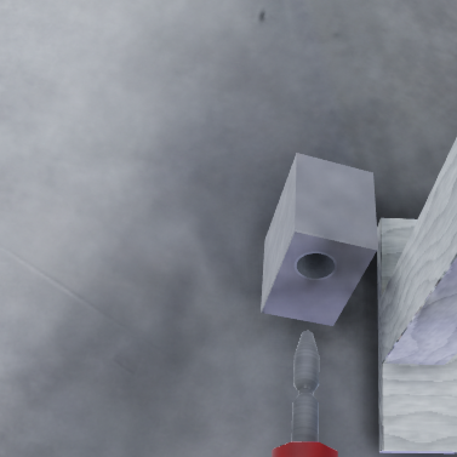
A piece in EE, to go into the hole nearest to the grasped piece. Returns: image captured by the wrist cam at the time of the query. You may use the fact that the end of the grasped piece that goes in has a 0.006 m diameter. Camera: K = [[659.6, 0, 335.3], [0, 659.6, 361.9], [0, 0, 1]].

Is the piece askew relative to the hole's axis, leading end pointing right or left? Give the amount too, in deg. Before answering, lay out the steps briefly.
Leading end at (307, 333)
30 mm back along its center line: (304, 445)
If it were straight, that would be at (306, 445)
The difference has a component of 1.4 px left
At about 4.57 px/mm, that's 1.4 / 4.57 = 0.3 mm
Its rear end leans asin(0.3 / 30) = 1° that way, so its leading end points right
Final answer: Right, 1°
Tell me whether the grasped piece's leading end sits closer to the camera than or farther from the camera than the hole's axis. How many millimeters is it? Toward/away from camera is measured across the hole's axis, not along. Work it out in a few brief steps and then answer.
Leading end at (307, 333), hole at (315, 266)
Gap along the axis ≈ 23.8 mm
Pushed straight in, it lands at (308, 258)
Its miss has a component of 7.3 px closer to the camera
Scale that way ≈ 2.51 px/mm
Offset = 7.3 / 2.51 = 2.9 mm
Final answer: Closer, 2.9 mm
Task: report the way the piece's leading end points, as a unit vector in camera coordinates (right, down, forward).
[0.00, -0.85, 0.53]
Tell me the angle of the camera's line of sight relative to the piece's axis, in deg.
55°
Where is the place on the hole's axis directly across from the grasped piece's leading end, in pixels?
(315, 339)
